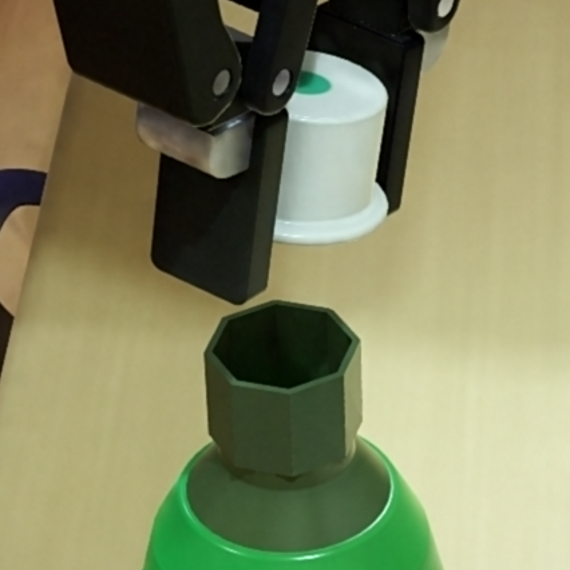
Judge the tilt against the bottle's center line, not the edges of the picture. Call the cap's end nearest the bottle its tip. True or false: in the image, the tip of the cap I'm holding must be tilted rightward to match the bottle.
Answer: True
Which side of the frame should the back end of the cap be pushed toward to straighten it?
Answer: Left
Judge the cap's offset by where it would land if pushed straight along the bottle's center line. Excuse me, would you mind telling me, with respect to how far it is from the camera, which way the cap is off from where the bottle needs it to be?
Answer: Too near the camera
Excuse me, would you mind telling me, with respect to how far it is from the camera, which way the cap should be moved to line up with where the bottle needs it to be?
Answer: Farther from the camera
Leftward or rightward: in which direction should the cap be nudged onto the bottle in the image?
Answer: Leftward
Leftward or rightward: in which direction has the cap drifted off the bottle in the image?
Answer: Rightward
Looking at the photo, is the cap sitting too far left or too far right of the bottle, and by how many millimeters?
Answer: Too far right, 1.9 mm
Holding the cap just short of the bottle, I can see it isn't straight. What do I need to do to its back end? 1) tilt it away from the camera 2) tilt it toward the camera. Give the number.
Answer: 2
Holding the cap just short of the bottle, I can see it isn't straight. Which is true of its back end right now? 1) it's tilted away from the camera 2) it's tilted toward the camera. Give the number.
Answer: 1
